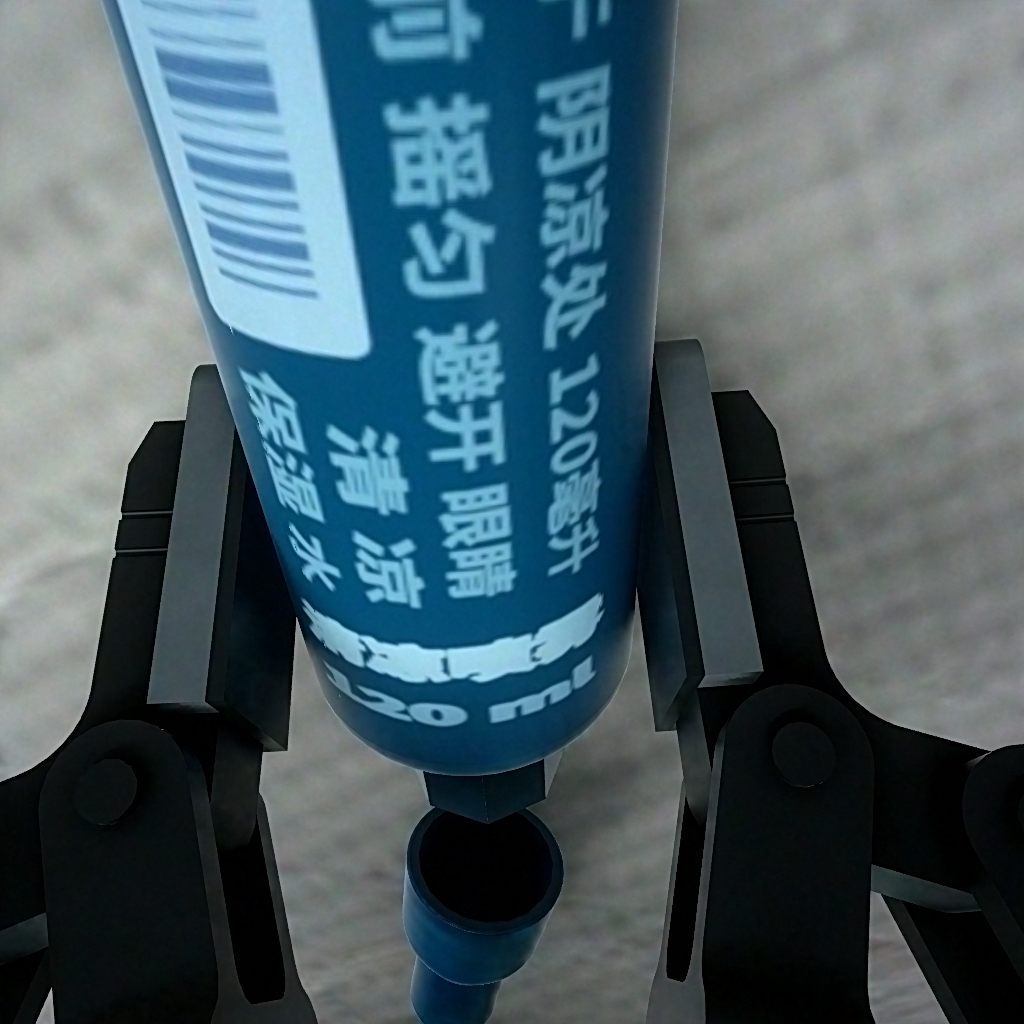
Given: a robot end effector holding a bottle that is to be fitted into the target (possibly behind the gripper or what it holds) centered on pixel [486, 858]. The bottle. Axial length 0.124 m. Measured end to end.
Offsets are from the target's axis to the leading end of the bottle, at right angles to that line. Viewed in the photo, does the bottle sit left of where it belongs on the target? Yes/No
Yes
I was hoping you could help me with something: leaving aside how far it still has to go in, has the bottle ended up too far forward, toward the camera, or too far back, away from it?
forward
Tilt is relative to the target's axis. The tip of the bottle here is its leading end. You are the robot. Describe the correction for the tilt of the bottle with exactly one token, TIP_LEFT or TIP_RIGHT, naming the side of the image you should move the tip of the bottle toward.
TIP_LEFT
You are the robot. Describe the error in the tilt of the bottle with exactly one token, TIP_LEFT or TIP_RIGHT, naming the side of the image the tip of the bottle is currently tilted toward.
TIP_RIGHT
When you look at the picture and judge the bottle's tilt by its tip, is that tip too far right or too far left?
The tip is too far right.
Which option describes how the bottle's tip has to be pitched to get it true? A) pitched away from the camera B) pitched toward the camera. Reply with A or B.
B
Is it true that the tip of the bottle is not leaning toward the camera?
Yes
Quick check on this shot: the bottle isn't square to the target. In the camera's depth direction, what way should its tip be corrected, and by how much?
Toward the camera, 11°
